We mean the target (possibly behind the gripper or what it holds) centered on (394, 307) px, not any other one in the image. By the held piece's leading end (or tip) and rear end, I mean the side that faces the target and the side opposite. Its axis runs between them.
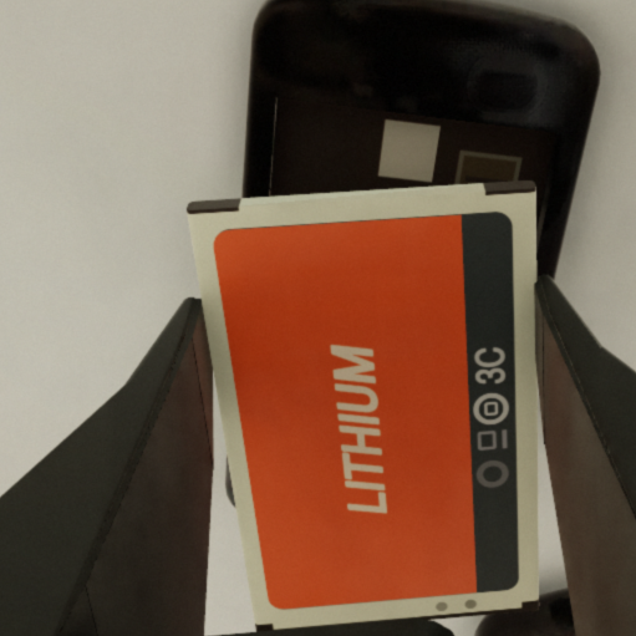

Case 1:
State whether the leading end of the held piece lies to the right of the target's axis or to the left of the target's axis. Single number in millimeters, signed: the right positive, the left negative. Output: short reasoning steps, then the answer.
Leading end at (382, 421), target at (394, 307)
Gap along the axis ≈ 45.4 mm
Pushed straight in, it lands at (380, 294)
Its miss has a component of 13.8 px to the left
Scale that way ≈ 4.65 px/mm
Offset = 13.8 / 4.65 = 3.0 mm
=> -3.0

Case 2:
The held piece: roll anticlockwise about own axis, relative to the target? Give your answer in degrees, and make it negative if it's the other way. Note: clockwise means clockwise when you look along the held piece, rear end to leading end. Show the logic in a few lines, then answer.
Across its leading end, its midline runs from (227, 433) to (535, 409)
Matched to the target, that would run from (225, 408) to (532, 434)
So it's rolled about 11° anticlockwise
=> 11

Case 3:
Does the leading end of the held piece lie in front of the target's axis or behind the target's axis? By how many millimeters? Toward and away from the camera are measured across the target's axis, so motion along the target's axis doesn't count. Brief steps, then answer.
Leading end at (382, 421), target at (394, 307)
Gap along the axis ≈ 45.4 mm
Pushed straight in, it lands at (380, 294)
Its miss has a component of 13.0 px toward the viewer
Scale that way ≈ 4.0 px/mm
Offset = 13.0 / 4.0 = 3.2 mm
=> 3.2 mm in front

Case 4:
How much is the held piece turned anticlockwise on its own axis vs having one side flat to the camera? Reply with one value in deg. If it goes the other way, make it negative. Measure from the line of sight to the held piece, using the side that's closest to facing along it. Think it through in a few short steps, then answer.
Across its leading end, its midline runs from (227, 433) to (535, 409)
Square to the camera, that would run from (226, 426) to (535, 416)
So it's rolled about 3° anticlockwise
=> 3

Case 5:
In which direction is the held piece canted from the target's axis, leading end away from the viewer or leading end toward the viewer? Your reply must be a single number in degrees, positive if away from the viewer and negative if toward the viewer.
5

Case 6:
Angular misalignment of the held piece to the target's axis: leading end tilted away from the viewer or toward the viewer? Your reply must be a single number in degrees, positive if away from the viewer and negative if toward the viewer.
5

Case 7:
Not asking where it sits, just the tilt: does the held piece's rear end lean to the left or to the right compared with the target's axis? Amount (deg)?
0°

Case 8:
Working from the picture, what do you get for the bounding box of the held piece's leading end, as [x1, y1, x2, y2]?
[189, 179, 536, 621]

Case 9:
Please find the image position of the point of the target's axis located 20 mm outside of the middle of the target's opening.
(396, 358)

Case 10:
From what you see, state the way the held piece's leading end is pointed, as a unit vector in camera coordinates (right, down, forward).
[-0.09, -0.45, 0.89]
